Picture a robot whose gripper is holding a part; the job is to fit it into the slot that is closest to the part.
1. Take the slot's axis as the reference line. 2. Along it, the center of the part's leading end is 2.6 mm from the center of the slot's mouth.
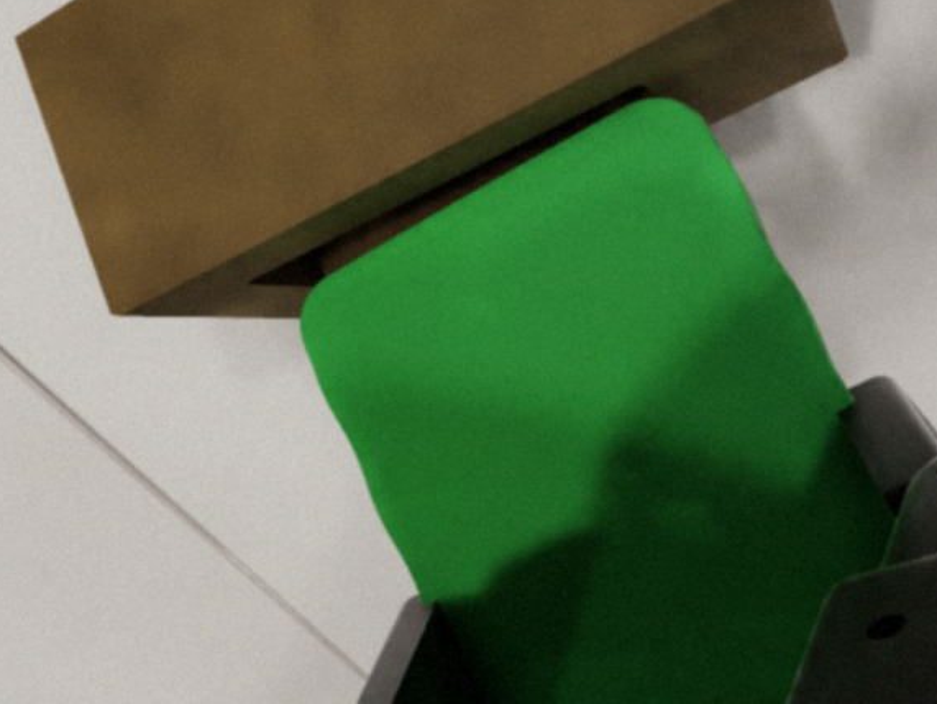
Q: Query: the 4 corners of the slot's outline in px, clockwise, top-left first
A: (244, 283), (642, 82), (680, 114), (325, 288)

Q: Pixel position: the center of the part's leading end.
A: (492, 202)

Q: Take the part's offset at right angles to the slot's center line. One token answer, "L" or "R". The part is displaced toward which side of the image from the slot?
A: R

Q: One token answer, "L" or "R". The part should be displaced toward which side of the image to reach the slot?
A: L

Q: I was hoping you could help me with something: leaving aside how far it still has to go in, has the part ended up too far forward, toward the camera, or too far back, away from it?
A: forward

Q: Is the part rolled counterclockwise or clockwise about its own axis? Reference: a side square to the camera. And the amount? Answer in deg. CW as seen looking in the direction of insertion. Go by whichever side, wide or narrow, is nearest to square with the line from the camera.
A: 10 degrees counterclockwise

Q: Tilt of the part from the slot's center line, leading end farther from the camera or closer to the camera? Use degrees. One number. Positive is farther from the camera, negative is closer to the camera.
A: 1

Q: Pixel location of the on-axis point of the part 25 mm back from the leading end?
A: (582, 379)

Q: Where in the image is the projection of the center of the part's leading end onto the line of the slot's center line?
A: (470, 217)

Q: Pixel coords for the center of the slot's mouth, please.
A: (463, 198)

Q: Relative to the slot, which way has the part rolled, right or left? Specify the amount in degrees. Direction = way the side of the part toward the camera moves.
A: 5 degrees right

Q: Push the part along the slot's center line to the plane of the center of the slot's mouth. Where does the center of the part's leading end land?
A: (485, 183)

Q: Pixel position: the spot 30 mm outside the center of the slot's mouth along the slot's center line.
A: (550, 415)

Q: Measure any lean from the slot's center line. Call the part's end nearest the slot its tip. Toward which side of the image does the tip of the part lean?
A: Left

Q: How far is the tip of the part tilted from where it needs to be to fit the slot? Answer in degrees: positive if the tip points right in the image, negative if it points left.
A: -4°

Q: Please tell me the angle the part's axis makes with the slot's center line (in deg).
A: 5
